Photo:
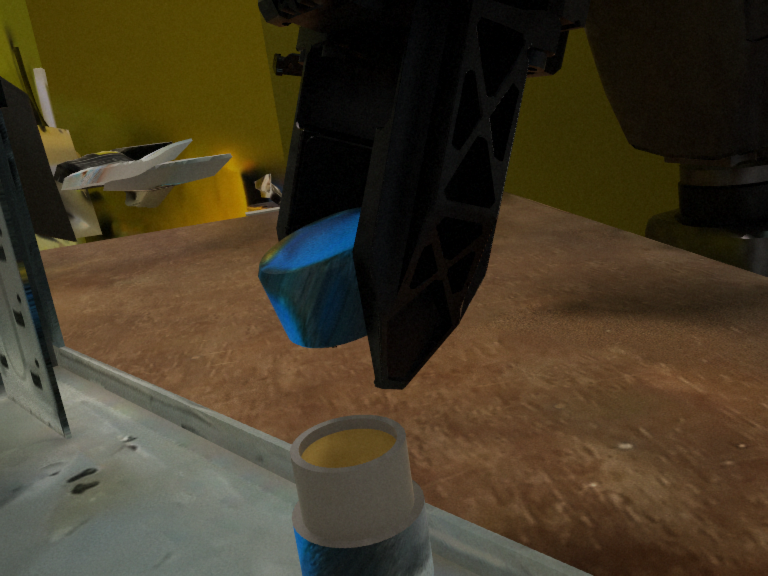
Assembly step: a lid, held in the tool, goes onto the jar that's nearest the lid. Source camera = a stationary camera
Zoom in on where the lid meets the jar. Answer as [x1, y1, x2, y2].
[140, 140, 570, 570]
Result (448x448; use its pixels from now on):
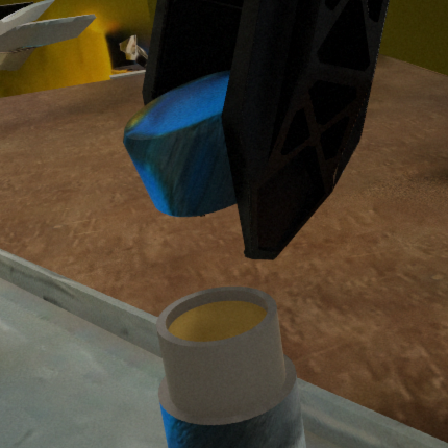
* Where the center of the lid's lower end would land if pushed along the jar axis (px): (240, 292)
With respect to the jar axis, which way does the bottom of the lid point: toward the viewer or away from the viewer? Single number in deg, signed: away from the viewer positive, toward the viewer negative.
+8
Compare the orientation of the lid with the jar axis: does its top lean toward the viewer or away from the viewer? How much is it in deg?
Toward, 8°
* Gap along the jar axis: 29 mm
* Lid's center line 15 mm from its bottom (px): (197, 117)
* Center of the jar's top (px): (216, 314)
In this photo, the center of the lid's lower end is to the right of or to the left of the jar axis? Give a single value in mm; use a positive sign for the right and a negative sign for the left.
+6
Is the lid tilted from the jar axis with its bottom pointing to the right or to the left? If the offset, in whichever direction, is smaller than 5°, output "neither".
Right
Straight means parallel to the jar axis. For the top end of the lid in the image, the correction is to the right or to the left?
right
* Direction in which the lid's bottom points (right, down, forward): [0.36, 0.85, 0.39]
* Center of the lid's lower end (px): (223, 175)
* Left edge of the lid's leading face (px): (154, 203)
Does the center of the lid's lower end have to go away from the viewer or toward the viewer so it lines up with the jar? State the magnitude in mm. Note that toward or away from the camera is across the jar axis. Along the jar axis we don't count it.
Toward, 9 mm
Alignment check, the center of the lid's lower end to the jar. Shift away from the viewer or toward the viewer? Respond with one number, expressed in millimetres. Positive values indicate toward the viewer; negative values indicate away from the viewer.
+9
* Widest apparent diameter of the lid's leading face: 149 px
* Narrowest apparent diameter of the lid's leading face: 60 px
